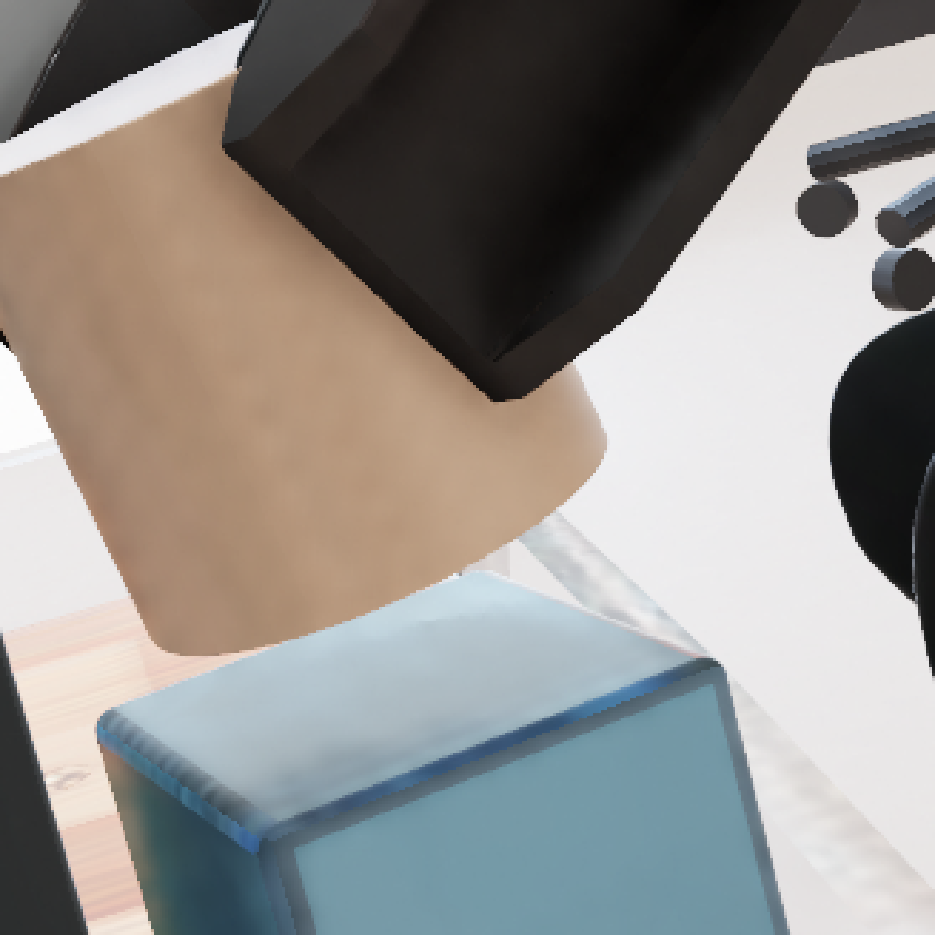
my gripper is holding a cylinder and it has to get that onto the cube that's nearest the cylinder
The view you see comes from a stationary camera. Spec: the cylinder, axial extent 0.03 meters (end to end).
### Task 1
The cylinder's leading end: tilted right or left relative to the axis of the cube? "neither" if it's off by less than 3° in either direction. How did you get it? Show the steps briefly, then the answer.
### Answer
Leading end at (376, 536)
20 mm back along its center line: (233, 232)
If it were straight, that would be at (290, 213)
The difference has a component of 59.5 px left
At about 17.38 px/mm, that's 59.5 / 17.38 = 3.4 mm
Its back end leans asin(3.4 / 20) = 10° that way, so its leading end points right
So: right
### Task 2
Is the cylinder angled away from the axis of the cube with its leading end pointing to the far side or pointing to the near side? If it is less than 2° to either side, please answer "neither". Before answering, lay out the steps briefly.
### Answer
If it were straight, the cylinder would be seen about 74° from end-on
It's seen about 75° from end-on
Its back end leans 75 - 74 = 1° to the far side, so its leading end points to the near side
So: neither
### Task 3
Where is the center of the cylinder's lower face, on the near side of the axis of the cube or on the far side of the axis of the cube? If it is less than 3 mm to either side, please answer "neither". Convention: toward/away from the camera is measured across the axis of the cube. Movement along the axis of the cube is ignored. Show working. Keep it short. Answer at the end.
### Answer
Leading end at (376, 536), cube at (386, 684)
Gap along the axis ≈ 10.3 mm
Pushed straight on, it lands at (419, 698)
Its miss has a component of 21.2 px to the near side
Scale that way ≈ 5.62 px/mm
Offset = 21.2 / 5.62 = 3.8 mm
So: near side
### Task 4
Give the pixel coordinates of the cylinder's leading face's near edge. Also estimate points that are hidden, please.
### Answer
(394, 604)
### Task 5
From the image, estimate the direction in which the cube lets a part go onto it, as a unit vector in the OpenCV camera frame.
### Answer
[0.27, 0.95, 0.17]
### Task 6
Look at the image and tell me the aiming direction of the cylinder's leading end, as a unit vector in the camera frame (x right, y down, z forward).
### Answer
[0.43, 0.89, 0.12]
